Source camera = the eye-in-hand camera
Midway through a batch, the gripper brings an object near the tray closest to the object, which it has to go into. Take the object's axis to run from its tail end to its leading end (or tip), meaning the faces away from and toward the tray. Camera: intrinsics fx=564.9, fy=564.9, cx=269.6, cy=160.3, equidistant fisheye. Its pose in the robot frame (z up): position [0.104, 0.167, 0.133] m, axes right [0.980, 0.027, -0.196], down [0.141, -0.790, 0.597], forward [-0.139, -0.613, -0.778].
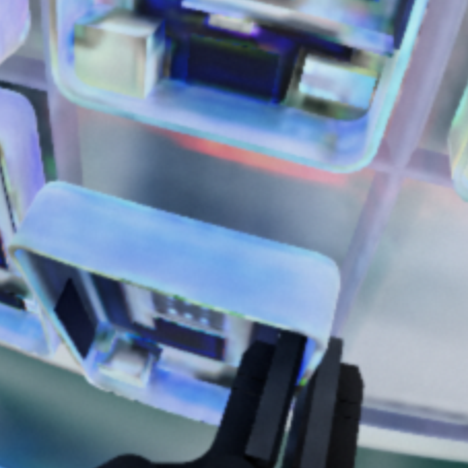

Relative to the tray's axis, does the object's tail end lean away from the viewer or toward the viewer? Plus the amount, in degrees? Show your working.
If it were straight, the object would be seen about 56° from end-on
It's seen about 69° from end-on
Its tail end leans 69 - 56 = 13° away from the viewer, so its leading end points toward the viewer
=> away, 13°

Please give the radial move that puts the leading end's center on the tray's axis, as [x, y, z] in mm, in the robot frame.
[-1.1, -3.6, 0.0]

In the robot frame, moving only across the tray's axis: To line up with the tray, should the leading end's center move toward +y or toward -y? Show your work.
Move to the right ≈ 0.0 mm, along [0.96, -0.28, 0.00]
Move away from the viewer ≈ 3.8 mm, along [-0.28, -0.96, 0.00]
y: 0.0 × -0.28 + 3.8 × -0.96 = -3.6 mm
=> -y

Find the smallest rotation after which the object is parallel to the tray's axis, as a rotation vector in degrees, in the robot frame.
[-12, 2, 0]

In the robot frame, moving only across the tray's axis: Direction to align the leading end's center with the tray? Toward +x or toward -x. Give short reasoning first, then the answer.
Move to the right ≈ 0.0 mm, along [0.96, -0.28, 0.00]
Move away from the viewer ≈ 3.8 mm, along [-0.28, -0.96, 0.00]
x: 0.0 × 0.96 + 3.8 × -0.28 = -1.1 mm
=> -x

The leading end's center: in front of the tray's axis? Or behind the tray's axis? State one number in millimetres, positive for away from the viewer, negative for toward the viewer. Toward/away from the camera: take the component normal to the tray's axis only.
-3.8

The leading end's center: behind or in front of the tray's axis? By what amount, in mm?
in front, 3.8 mm

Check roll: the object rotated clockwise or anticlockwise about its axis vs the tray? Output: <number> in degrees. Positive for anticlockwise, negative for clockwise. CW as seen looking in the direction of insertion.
0

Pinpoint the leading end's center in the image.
(191, 313)

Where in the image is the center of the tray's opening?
(199, 290)

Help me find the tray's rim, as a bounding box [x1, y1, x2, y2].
[56, 93, 390, 408]

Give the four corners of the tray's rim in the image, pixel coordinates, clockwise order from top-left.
(56, 93), (390, 173), (296, 408), (92, 351)

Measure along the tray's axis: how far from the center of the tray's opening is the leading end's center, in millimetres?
11.5 mm

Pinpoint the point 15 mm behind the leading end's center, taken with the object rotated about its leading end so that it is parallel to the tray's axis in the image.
(175, 356)

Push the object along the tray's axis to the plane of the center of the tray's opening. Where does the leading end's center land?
(202, 283)
